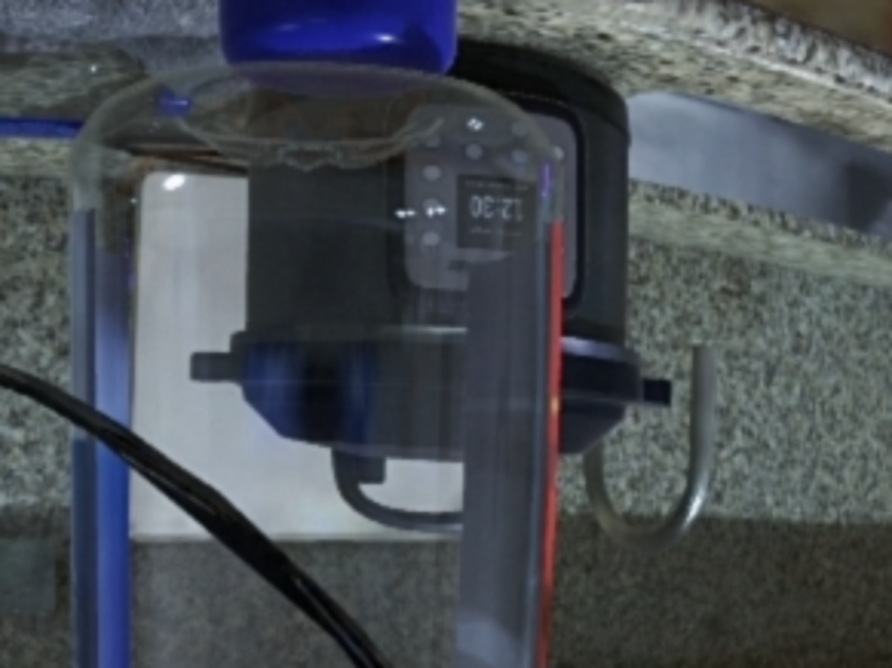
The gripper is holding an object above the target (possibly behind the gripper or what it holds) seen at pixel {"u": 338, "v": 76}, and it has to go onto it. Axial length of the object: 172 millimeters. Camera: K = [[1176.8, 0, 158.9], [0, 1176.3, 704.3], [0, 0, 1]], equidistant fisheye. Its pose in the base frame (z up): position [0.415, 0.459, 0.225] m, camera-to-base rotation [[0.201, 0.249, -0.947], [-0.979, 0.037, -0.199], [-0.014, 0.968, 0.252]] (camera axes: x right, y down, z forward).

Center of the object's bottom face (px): [308, 107]
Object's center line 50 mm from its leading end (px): [307, 473]
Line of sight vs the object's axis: 75°
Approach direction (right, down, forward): [0.01, -0.97, -0.25]
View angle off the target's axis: 74°
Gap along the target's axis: 3 mm
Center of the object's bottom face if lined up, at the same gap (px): [338, 97]
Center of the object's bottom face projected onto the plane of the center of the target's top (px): [308, 86]
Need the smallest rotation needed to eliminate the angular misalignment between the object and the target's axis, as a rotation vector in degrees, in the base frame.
[-1, 0, 0]
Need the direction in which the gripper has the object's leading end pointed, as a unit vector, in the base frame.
[0.00, 0.01, -1.00]
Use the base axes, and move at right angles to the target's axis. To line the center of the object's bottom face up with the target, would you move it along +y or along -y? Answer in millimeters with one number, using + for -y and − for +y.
2
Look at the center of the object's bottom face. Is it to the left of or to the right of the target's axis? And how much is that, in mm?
Left, 4 mm
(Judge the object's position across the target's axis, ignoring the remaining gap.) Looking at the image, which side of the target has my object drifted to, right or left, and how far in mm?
Left, 4 mm
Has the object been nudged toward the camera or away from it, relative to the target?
Away from it
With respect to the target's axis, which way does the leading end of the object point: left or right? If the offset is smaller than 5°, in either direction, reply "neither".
neither
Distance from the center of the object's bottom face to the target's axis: 7 mm
